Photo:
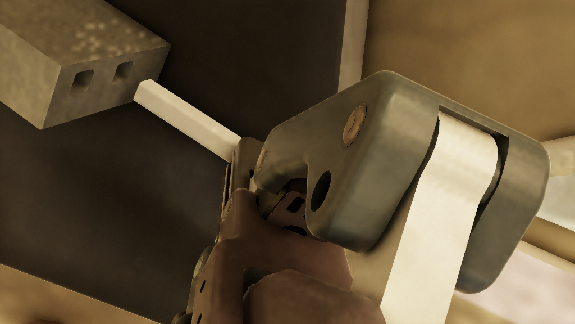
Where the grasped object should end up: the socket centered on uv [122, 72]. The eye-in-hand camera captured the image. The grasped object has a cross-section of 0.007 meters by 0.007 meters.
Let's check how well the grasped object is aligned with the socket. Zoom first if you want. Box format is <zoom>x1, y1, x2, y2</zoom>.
<zoom>70, 30, 210, 170</zoom>
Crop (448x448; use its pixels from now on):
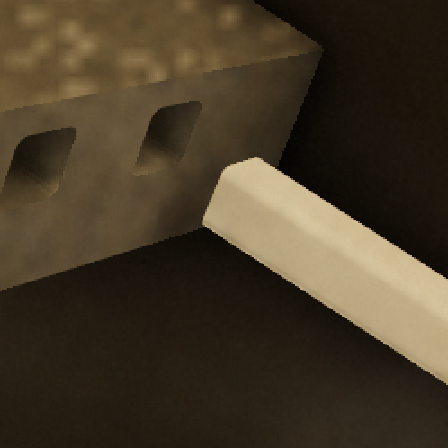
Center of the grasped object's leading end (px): (231, 191)
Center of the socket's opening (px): (167, 137)
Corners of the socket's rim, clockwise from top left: (154, 108), (204, 98), (179, 165), (129, 178)
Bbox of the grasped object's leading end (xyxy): [199, 155, 262, 227]
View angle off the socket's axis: 62 deg
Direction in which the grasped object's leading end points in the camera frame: [-0.83, -0.54, 0.12]
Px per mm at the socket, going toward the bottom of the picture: 10.4
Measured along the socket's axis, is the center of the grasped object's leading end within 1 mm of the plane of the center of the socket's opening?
No
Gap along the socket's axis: 0.0055 m
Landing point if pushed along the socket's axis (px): (188, 162)
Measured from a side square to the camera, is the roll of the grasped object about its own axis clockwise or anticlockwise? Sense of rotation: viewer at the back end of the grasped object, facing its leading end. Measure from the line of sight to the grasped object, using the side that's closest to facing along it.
Anticlockwise
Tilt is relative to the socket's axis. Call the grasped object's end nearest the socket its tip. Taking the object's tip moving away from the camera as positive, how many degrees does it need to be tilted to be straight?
3°
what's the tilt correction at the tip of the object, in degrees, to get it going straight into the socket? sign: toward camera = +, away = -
-3°
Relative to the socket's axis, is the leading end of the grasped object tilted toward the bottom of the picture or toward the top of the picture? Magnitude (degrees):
Down, 1 deg
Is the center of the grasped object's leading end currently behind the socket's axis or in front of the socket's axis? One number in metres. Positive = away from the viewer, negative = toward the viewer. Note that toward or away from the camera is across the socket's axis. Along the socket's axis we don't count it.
+0.0064
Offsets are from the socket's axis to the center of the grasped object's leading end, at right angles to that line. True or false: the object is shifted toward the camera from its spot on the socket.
False
